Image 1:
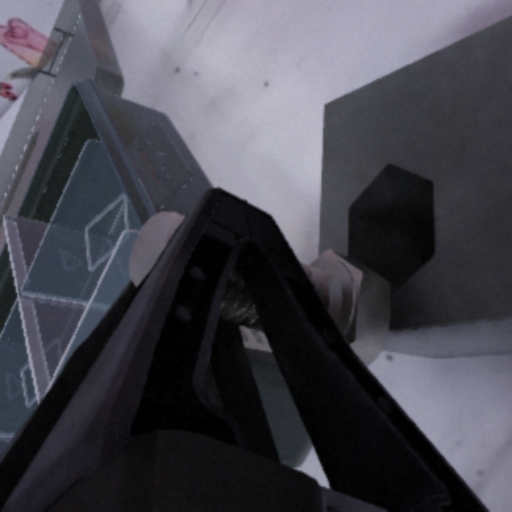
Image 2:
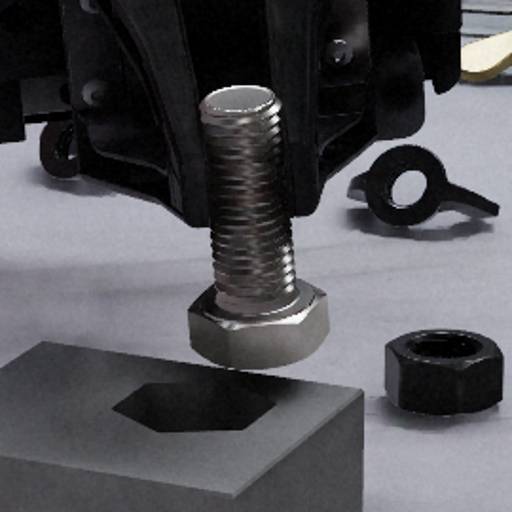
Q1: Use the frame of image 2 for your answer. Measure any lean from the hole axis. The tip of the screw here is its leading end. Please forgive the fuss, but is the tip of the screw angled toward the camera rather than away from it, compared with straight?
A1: No
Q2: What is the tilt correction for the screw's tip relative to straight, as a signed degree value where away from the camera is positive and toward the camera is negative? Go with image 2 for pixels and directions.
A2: -5.7°
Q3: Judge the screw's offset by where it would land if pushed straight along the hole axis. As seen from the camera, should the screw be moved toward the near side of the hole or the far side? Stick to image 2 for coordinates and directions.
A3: near
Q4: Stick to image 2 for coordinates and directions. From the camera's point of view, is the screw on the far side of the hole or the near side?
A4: The far side
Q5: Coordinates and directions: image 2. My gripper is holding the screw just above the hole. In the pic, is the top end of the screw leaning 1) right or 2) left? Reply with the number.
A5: 2
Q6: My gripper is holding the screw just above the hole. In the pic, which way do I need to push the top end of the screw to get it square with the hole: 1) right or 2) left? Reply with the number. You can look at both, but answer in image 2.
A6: 1
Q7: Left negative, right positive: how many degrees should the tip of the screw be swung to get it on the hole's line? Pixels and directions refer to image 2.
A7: -4.8°
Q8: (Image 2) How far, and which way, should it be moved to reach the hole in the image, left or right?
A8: 12.5 mm left
